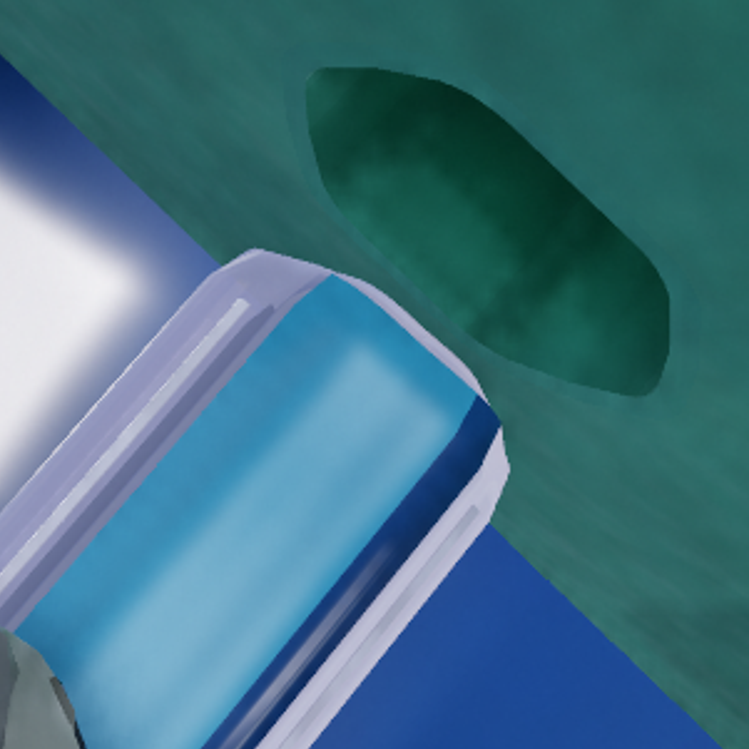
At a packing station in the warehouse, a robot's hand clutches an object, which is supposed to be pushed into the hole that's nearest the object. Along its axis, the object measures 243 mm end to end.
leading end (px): (396, 339)
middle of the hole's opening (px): (477, 234)
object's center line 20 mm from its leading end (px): (192, 584)
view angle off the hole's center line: 66°
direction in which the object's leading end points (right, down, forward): [0.65, -0.73, 0.22]
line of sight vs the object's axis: 74°
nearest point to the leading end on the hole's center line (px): (404, 316)
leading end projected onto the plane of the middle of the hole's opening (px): (466, 260)
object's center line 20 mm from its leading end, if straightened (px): (185, 575)

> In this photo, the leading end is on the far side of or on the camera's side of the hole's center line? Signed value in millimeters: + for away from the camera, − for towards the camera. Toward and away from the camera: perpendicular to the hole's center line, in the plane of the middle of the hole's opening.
+4

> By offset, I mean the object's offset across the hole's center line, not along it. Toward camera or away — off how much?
4 mm away from the camera.

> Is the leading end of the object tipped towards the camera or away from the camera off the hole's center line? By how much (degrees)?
4° towards

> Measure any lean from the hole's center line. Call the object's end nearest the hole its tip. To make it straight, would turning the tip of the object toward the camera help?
No
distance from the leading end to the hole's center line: 4 mm
